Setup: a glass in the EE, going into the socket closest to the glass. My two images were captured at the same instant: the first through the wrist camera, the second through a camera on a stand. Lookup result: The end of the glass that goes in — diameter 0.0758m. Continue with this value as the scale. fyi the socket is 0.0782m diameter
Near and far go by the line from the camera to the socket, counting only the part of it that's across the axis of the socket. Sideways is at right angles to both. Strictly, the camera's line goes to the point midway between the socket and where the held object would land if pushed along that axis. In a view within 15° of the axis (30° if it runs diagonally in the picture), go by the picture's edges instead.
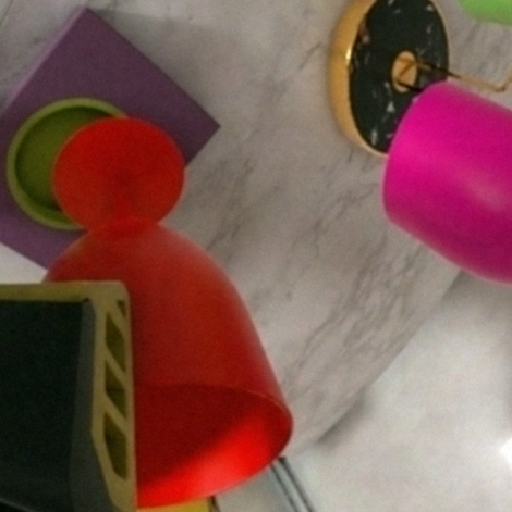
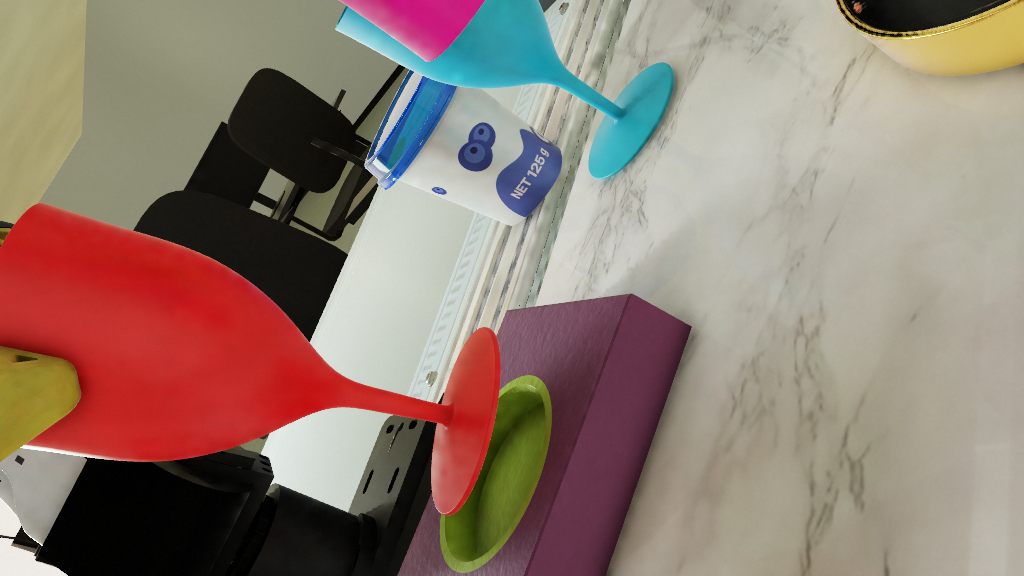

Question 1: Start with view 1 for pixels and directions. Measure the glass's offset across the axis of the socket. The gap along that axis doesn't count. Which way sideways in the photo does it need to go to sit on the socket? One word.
left

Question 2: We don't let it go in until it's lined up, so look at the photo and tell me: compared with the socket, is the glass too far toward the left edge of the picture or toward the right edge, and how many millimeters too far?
Toward the right edge, 18 mm

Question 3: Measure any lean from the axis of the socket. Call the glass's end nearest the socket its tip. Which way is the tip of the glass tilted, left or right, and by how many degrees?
Right, 12 degrees
